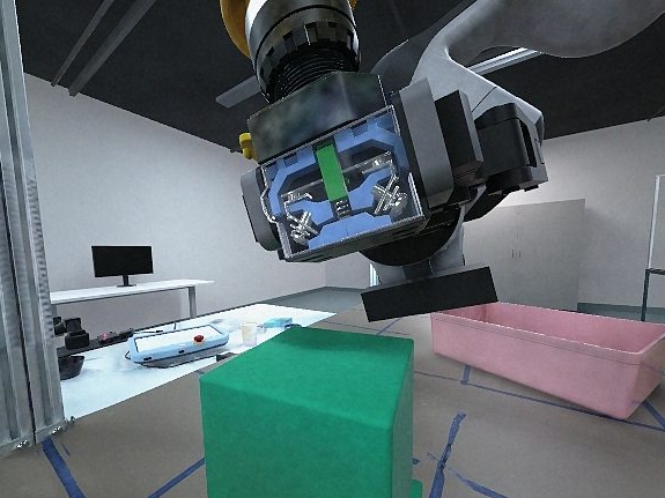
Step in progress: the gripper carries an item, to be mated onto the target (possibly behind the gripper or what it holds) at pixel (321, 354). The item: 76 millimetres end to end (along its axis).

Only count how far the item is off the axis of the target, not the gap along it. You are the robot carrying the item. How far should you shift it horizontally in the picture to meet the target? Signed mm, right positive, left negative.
-10.7 mm
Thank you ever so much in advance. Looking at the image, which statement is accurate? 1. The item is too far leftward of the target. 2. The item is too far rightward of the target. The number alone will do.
2
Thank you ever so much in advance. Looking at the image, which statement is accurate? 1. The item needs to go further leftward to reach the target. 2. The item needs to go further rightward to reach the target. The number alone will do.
1
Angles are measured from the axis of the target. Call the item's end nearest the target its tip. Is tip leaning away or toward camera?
toward
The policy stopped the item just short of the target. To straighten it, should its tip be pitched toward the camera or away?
Its tip should be pitched away from the camera.
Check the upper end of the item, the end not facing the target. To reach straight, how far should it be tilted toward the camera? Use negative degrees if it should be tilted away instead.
6°
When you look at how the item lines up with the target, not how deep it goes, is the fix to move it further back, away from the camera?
Yes
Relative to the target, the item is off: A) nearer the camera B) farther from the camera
A
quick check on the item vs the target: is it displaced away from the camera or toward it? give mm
toward the camera, 3.0 mm
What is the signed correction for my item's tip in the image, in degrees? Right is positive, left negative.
-14°
